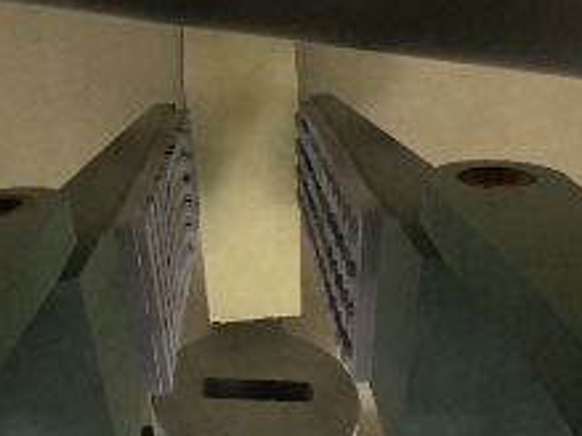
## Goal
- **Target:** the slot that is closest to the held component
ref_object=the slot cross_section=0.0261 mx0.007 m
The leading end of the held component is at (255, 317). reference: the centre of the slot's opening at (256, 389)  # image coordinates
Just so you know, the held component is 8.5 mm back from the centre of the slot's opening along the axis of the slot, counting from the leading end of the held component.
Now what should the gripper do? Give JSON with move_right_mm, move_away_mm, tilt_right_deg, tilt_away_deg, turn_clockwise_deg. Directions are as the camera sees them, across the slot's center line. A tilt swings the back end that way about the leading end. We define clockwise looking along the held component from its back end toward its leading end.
{"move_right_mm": 1.7, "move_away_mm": -16.8, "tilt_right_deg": 7, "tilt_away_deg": -6, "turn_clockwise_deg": 7}
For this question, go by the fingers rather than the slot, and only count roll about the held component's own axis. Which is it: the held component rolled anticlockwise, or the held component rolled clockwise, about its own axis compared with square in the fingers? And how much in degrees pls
anticlockwise, 5 deg
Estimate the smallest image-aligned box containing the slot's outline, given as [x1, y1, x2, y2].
[199, 377, 314, 402]
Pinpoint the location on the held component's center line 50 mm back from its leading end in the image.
(241, 101)
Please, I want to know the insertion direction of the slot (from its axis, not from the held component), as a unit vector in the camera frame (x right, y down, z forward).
[-0.05, 0.79, 0.61]
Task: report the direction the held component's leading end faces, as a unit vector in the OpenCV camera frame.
[0.06, 0.85, 0.52]
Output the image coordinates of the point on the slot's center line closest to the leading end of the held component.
(259, 361)
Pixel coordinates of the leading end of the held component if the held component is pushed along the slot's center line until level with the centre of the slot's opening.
(253, 344)
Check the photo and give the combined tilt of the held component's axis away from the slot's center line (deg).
9 deg
